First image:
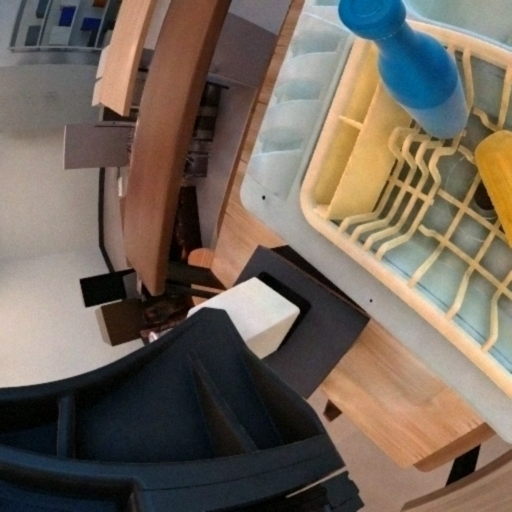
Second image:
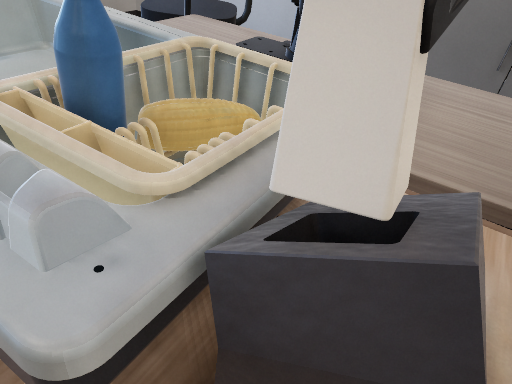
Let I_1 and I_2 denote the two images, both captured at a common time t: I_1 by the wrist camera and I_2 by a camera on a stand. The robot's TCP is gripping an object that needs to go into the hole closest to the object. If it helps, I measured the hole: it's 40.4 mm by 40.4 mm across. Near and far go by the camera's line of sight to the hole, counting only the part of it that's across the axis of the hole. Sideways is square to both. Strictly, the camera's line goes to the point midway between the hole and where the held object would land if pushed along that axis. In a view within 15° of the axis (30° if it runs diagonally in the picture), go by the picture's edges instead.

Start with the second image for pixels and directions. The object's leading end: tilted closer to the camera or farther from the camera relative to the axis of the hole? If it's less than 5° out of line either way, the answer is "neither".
farther
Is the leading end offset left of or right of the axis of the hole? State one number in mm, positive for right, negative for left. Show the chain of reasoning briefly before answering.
Leading end at [341, 189], hole at [344, 225]
Gap along the axis ≈ 11.6 mm
Pushed straight in, it lands at [345, 225]
Its miss has a component of 0.4 px right
Scale that way ≈ 3.18 px/mm
Offset = 0.4 / 3.18 = 0.1 mm
So: 0.1
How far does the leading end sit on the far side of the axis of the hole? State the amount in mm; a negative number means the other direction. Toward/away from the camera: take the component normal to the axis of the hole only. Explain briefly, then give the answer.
The second image: leading end at [341, 189], hole at [344, 225]
The first image: leading end at [265, 314], hole at [270, 311]
Let g be the gap along the axis, d the offset away from the second image's camera, and s the offset to the right in the second image
s ≈ 0.1 mm
In the second image it looks 11.3 mm out along the axis: 0.97 g + 0.22 d = 11.3
In the first image it looks 3.5 mm out along the axis: 0.28 g - 0.66 d + 0.69 s = 3.5
Solving: g = 11.7 mm, d = -0.2 mm
So: -0.2
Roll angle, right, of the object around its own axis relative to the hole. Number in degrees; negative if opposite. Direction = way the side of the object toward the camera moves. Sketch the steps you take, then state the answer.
Across its leading end, its midline runs from [290, 177] to [399, 204]
Matched to the hole, that would run from [290, 176] to [399, 205]
So it's rolled about 2° right
So: 2
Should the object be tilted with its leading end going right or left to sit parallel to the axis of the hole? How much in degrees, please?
14° right
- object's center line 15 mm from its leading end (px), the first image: [251, 322]
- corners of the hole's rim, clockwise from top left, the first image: [262, 269], [313, 304], [278, 352], [231, 317]
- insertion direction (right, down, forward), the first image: [0.29, 0.06, 0.95]
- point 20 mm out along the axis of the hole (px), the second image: [338, 163]
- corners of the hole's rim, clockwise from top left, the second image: [259, 240], [311, 213], [420, 211], [398, 244]
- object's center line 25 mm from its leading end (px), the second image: [355, 111]
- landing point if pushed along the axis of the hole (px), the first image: [270, 311]
